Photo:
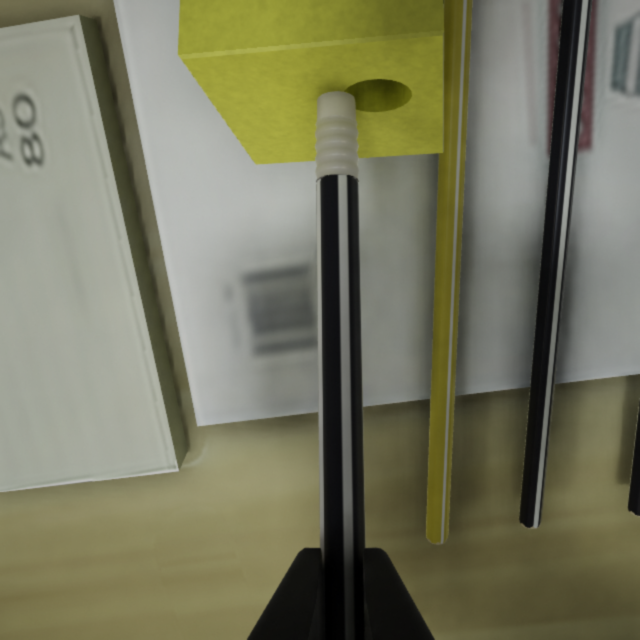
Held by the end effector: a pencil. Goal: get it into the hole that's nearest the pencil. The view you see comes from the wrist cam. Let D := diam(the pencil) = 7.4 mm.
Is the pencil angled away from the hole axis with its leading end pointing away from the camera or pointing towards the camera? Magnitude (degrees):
0°

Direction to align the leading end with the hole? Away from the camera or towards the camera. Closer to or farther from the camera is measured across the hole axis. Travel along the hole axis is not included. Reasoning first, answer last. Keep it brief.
Leading end at (336, 97), hole at (376, 96)
Gap along the axis ≈ 0.3 mm
Pushed straight in, it lands at (336, 95)
Its miss has a component of 1.9 px towards the camera
Scale that way ≈ 2.75 px/mm
Offset = 1.9 / 2.75 = 0.7 mm
=> Away

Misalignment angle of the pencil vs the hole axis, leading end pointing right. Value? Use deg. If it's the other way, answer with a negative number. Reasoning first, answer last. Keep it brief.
Leading end at (336, 97)
50 mm back along its center line: (340, 388)
If it were straight, that would be at (335, 387)
The difference has a component of 4.7 px right
At about 6.2 px/mm, that's 4.7 / 6.2 = 0.8 mm
Its tail end leans asin(0.8 / 50) = 1° that way, so its leading end points left
=> -1

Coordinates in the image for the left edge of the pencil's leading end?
(316, 97)

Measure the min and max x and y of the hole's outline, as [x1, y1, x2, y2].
[342, 79, 411, 112]

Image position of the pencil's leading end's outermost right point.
(355, 96)

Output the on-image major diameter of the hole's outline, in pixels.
70 px

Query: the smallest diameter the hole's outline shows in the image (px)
33 px

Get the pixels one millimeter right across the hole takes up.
5.8

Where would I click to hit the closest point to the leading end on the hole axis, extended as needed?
(376, 98)
